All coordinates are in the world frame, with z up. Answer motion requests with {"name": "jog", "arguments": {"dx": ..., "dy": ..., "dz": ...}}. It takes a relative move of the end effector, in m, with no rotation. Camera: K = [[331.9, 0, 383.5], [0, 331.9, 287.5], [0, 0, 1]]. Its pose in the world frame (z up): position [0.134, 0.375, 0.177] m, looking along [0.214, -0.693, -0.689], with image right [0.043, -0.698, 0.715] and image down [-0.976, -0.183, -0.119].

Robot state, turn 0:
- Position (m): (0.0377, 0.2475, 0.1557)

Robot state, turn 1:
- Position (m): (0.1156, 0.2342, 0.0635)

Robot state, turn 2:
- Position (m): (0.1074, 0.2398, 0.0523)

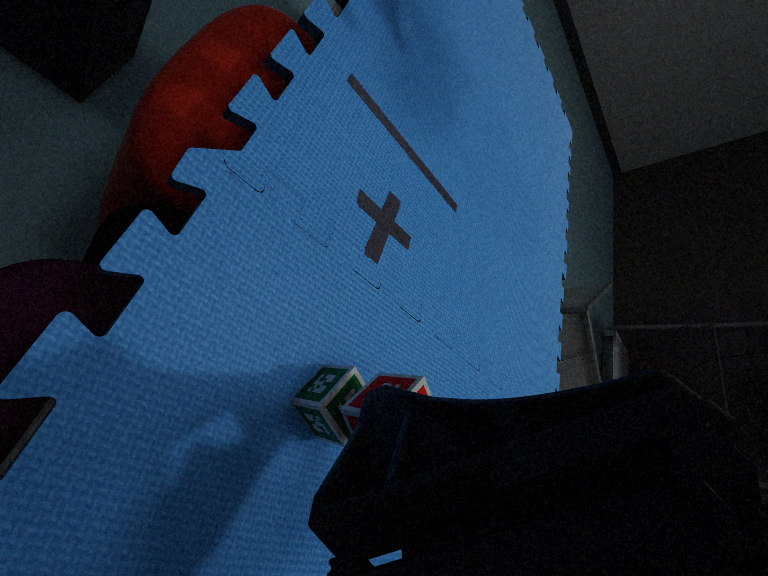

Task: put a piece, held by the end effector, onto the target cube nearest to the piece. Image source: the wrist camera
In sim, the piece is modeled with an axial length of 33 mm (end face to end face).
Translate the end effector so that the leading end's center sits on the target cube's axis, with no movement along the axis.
{"name": "jog", "arguments": {"dx": 0.0021, "dy": -0.0009, "dz": 0.0000}}
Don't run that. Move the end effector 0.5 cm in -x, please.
{"name": "jog", "arguments": {"dx": -0.0050, "dy": 0.0000, "dz": 0.0000}}
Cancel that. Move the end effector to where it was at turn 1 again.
{"name": "jog", "arguments": {"dx": 0.0082, "dy": -0.0056, "dz": 0.0112}}
